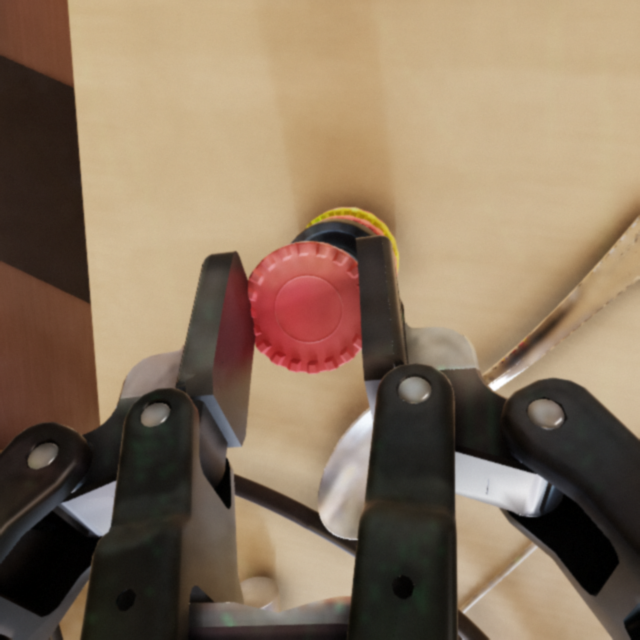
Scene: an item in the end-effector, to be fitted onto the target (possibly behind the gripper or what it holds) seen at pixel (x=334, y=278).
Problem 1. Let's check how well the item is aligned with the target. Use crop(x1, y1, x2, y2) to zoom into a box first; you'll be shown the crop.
crop(260, 170, 540, 450)
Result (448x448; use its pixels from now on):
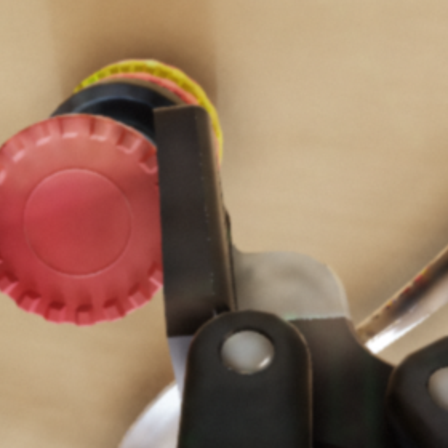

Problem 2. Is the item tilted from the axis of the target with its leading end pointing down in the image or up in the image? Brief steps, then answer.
Leading end at (80, 217)
10 mm back along its center line: (72, 231)
If it were straight, that would be at (62, 238)
The difference has a component of 7.6 px up in the image
At about 6.63 px/mm, that's 7.6 / 6.63 = 1.1 mm
Its back end leans asin(1.1 / 10) = 6° that way, so its leading end points down in the image
Final answer: down

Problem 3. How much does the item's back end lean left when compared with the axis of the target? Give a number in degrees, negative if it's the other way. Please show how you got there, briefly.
Leading end at (80, 217)
10 mm back along its center line: (72, 231)
If it were straight, that would be at (62, 238)
The difference has a component of 9.8 px right
At about 6.77 px/mm, that's 9.8 / 6.77 = 1.4 mm
Its back end leans asin(1.4 / 10) = 8° that way, so its leading end points left
Final answer: -8

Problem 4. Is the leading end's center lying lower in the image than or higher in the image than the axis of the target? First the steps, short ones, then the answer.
Leading end at (80, 217), target at (118, 173)
Gap along the axis ≈ 21.7 mm
Pushed straight on, it lands at (112, 181)
Its miss has a component of 8.4 px down in the image
Scale that way ≈ 5.49 px/mm
Offset = 8.4 / 5.49 = 1.5 mm
Final answer: lower
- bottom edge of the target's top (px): (117, 258)
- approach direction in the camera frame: [0.24, -0.32, 0.91]
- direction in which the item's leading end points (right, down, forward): [0.10, -0.22, 0.97]
